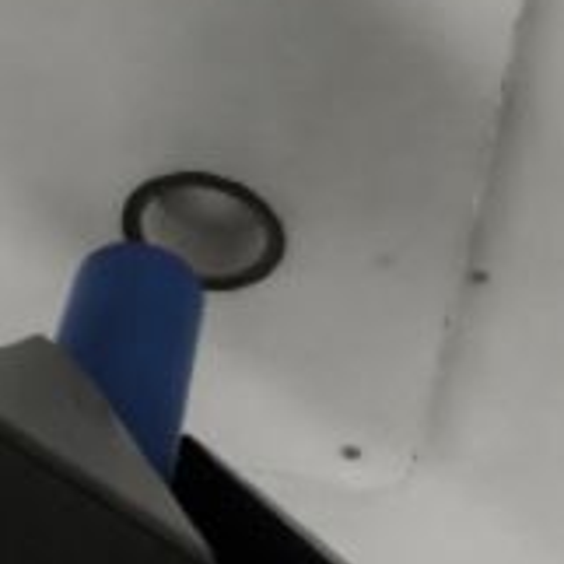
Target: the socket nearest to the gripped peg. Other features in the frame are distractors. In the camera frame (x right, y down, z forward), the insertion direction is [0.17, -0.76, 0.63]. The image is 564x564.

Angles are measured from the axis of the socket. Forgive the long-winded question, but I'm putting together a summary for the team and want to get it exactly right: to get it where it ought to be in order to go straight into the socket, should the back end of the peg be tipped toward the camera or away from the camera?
Away
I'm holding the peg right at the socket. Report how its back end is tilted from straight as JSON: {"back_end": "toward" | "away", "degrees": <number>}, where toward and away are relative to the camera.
{"back_end": "toward", "degrees": 10}
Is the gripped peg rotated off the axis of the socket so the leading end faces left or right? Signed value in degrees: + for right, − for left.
-1
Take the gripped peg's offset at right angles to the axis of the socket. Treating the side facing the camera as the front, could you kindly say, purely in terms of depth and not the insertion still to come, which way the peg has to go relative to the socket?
Toward the back
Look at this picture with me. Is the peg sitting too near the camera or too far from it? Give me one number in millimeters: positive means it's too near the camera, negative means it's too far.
+3.7 mm
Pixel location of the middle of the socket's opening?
[202, 234]
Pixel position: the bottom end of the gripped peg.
[139, 293]
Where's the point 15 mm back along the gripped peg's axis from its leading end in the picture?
[117, 376]
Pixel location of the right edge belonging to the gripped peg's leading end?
[204, 310]
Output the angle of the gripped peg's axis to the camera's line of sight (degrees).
39°
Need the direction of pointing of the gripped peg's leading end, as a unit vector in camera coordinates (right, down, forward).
[0.11, -0.64, 0.76]
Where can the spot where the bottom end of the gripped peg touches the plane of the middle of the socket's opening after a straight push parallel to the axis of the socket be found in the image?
[165, 203]
